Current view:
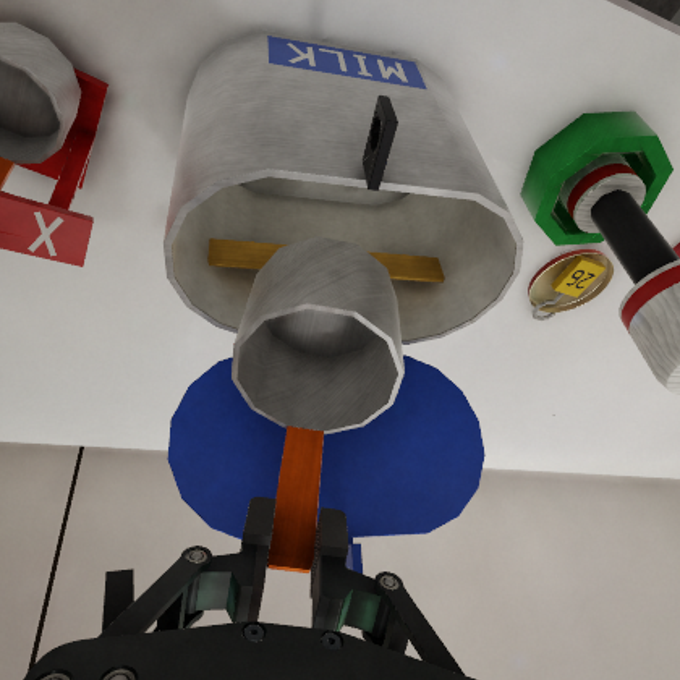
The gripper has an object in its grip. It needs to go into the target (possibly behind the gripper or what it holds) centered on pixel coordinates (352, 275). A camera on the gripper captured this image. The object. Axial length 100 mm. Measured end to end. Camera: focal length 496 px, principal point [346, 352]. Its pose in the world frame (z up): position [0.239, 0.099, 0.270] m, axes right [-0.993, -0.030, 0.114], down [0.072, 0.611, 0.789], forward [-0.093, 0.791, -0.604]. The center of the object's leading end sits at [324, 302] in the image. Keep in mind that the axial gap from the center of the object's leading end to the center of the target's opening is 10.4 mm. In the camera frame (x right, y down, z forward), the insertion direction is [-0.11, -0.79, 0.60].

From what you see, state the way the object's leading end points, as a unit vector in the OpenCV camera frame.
[0.02, -0.63, 0.78]
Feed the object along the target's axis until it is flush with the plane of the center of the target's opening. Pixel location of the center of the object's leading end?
[322, 285]
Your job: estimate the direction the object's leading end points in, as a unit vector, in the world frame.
[-0.14, 0.23, -0.96]
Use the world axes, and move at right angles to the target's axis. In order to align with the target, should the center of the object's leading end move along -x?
yes
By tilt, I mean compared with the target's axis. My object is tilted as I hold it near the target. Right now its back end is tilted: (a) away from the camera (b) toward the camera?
b
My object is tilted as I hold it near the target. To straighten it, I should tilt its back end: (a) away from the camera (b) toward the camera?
a
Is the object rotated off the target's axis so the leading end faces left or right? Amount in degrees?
7° right
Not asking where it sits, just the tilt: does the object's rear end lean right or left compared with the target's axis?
left
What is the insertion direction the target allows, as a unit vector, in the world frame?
[0.00, 0.00, -1.00]
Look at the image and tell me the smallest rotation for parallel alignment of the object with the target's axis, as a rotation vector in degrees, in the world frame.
[-13, -8, 0]
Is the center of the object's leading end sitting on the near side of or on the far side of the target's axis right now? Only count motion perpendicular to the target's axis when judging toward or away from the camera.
far side
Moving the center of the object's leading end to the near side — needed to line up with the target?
yes
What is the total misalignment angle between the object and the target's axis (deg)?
16
